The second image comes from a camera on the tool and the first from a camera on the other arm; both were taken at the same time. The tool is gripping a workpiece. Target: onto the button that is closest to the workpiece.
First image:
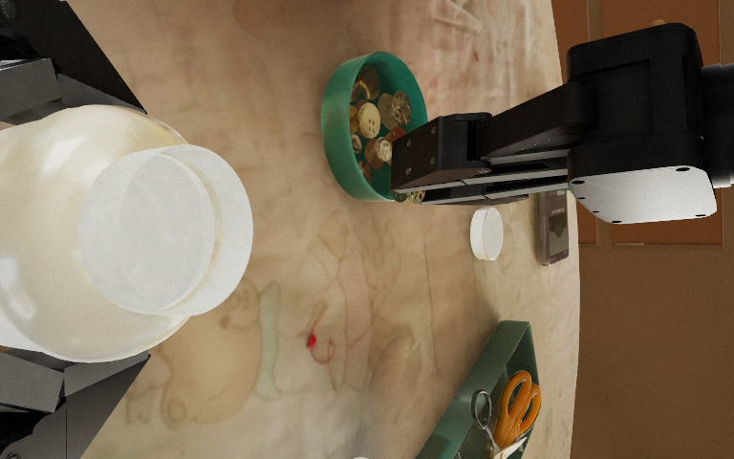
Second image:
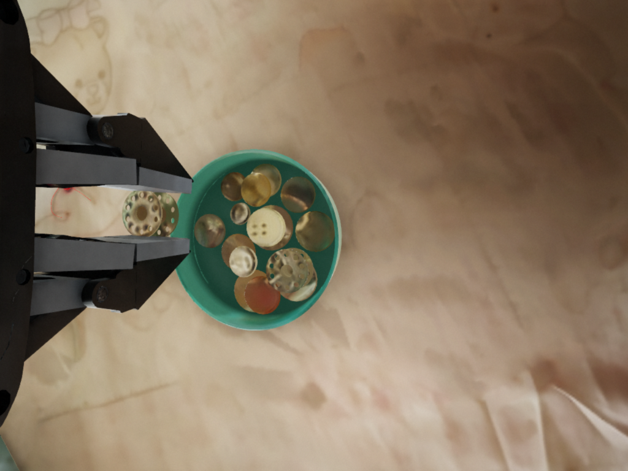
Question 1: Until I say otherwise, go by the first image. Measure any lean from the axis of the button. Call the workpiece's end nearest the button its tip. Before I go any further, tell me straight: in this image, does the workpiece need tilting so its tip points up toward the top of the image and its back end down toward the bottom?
No
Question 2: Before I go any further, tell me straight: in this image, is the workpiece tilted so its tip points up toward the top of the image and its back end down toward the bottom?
Yes
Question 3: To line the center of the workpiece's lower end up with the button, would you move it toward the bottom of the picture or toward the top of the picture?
up
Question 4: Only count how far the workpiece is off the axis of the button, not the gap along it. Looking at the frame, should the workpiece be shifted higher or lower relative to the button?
Higher
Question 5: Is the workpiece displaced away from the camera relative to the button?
No
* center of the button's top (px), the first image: (363, 176)
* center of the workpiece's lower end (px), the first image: (399, 183)
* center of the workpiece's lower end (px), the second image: (159, 215)
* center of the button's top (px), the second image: (208, 231)
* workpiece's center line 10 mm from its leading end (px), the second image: (143, 214)
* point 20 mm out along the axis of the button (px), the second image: (187, 231)
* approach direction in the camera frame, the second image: [0.22, -0.03, 0.97]
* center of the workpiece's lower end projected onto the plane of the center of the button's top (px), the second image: (195, 216)
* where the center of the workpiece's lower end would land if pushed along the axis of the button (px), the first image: (354, 186)
